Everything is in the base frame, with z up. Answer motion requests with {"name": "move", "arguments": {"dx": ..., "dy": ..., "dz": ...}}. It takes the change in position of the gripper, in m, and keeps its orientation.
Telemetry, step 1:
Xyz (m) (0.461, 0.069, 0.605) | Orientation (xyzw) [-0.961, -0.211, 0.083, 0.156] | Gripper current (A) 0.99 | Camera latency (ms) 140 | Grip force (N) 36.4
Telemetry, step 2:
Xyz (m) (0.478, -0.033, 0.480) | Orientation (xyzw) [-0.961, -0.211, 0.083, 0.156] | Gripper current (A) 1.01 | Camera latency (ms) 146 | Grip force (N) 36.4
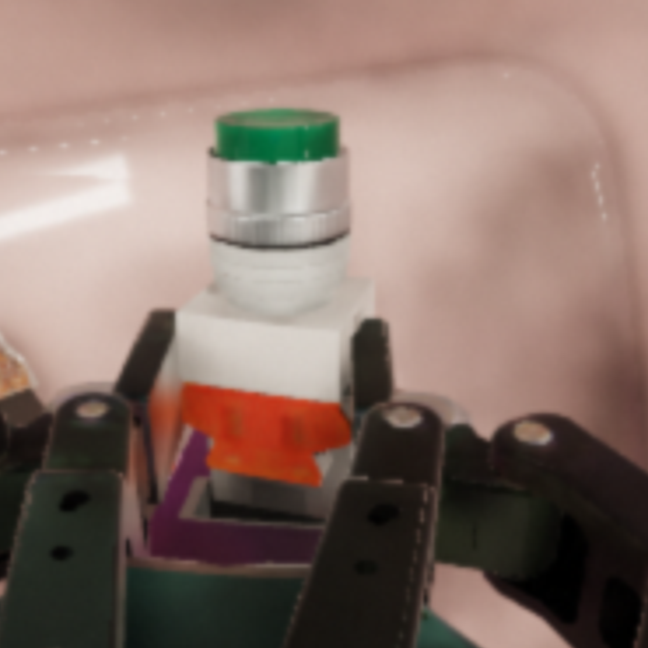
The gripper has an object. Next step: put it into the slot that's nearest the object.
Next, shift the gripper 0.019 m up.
{"name": "move", "arguments": {"dx": 0.000, "dy": 0.000, "dz": 0.019}}

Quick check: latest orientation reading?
[-0.961, -0.211, 0.083, 0.156]
